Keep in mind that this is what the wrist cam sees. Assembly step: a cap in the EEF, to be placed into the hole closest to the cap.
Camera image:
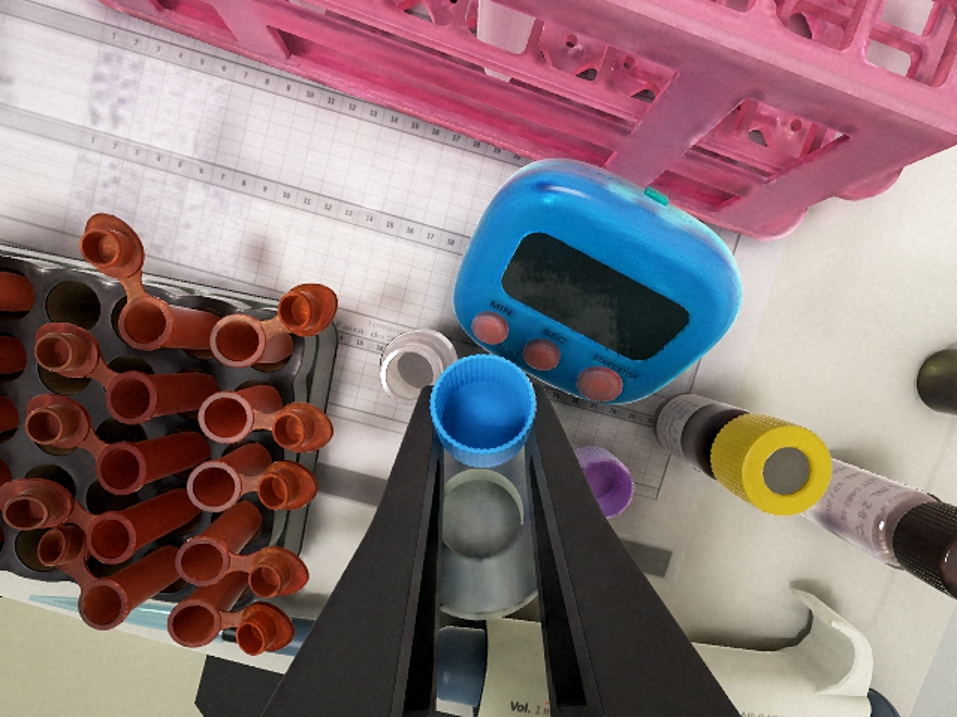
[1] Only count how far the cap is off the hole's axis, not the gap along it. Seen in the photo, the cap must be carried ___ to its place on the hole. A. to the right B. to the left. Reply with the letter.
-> B
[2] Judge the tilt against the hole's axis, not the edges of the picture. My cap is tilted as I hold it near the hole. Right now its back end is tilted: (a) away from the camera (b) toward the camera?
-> b
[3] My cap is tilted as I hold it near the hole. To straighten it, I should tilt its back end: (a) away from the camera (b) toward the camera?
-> a
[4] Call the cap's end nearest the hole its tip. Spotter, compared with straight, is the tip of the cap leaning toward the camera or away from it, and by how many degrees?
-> Away from the camera, 12.0°
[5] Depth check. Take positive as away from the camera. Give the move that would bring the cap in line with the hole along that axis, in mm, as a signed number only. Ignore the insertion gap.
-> -11.0
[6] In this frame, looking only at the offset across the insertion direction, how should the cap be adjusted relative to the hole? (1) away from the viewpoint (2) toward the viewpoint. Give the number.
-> 2
